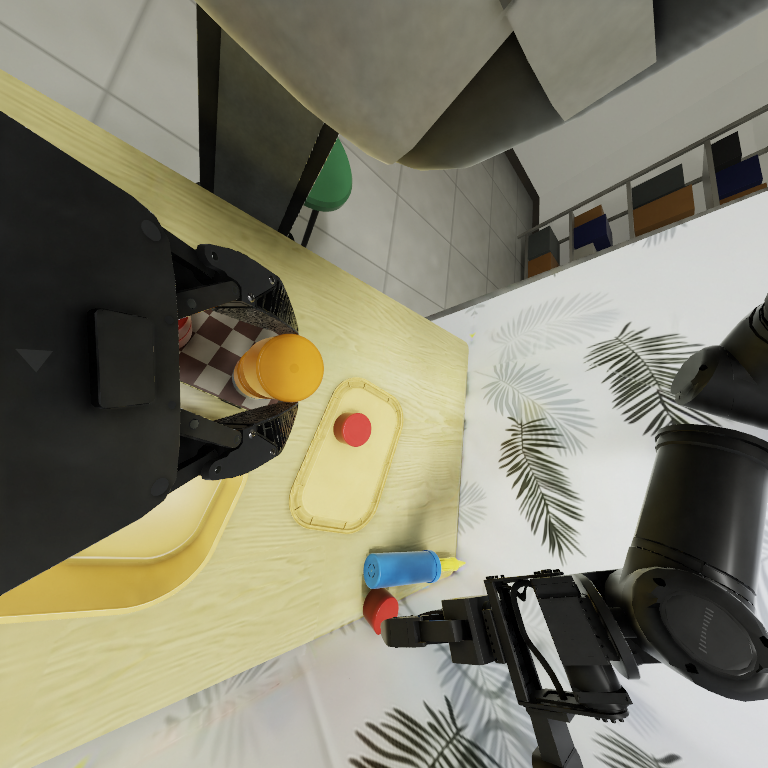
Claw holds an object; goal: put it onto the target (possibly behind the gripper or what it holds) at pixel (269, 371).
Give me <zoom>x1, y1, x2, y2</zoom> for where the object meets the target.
<zoom>200, 300, 340, 440</zoom>
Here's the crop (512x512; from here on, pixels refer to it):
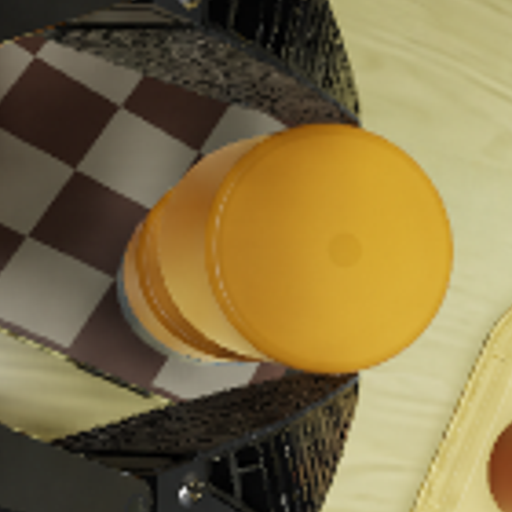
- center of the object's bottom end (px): (280,249)
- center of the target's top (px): (253,263)
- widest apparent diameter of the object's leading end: 229 px
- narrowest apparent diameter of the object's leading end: 217 px
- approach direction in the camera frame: [-0.62, 0.06, 0.79]
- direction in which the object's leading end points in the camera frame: [-0.70, -0.06, 0.71]
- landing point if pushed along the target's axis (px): (253,261)
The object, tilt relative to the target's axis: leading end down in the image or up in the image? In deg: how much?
up, 6°
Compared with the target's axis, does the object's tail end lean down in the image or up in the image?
down
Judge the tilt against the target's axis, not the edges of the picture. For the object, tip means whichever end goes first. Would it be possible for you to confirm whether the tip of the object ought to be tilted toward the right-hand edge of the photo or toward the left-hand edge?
It ought to be tilted toward the right-hand edge.
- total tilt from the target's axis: 9°
